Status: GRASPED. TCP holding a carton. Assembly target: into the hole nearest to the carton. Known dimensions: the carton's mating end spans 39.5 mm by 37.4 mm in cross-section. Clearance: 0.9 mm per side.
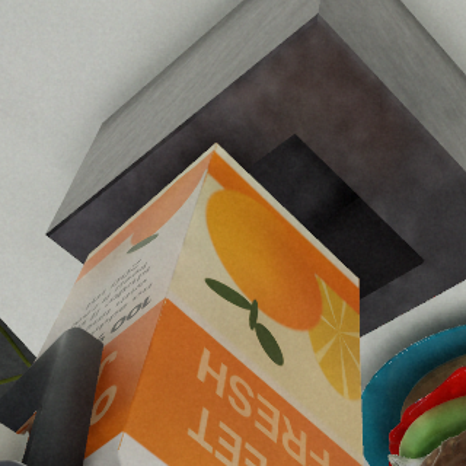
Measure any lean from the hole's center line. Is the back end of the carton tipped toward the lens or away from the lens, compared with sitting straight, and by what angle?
Toward the lens, 8.3°
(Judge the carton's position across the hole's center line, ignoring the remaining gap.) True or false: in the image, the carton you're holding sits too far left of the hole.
True
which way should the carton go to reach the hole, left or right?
right
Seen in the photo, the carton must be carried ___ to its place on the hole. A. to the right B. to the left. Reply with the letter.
A
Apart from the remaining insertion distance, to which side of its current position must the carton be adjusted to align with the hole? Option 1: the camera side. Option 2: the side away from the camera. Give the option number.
2
